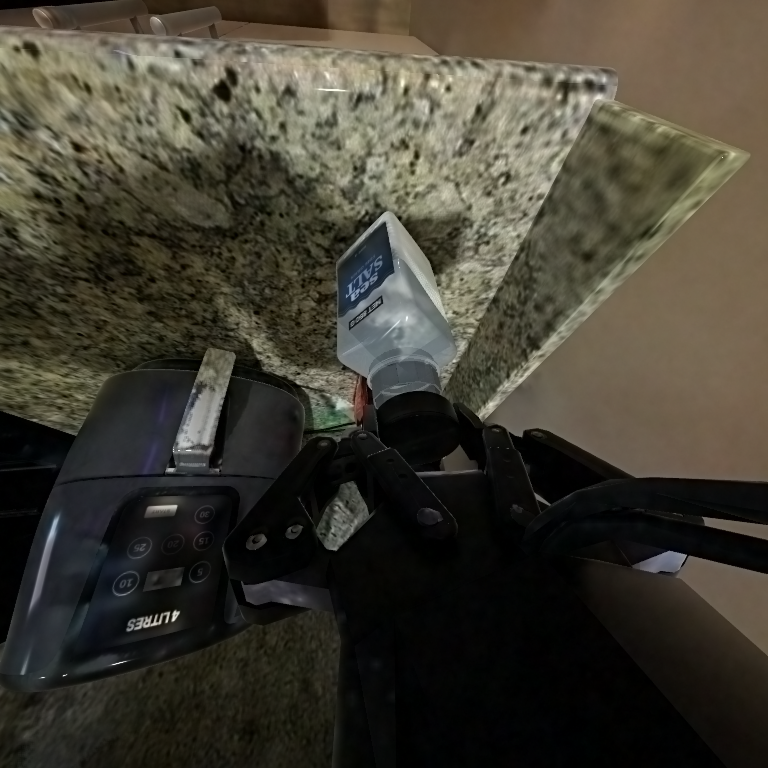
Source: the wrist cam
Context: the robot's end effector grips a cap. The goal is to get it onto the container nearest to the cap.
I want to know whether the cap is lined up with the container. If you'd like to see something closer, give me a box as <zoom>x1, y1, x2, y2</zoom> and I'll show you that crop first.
<zoom>340, 340, 490, 490</zoom>
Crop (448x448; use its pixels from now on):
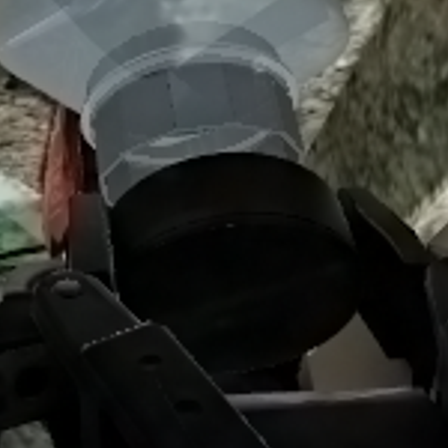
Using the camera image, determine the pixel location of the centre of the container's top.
[201, 178]
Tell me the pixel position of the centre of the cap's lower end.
[221, 237]
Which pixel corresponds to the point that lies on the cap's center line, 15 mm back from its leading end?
[231, 293]
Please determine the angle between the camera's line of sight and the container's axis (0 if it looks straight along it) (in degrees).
63°
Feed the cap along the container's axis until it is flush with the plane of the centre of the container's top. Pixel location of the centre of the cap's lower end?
[210, 177]
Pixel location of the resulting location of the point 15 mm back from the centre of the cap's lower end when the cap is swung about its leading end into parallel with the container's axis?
[232, 301]
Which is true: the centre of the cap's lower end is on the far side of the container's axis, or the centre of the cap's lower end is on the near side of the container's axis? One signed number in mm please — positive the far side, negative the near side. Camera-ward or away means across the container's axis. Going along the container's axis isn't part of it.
0.0
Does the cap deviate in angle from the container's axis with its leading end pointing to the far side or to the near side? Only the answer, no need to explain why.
Far side
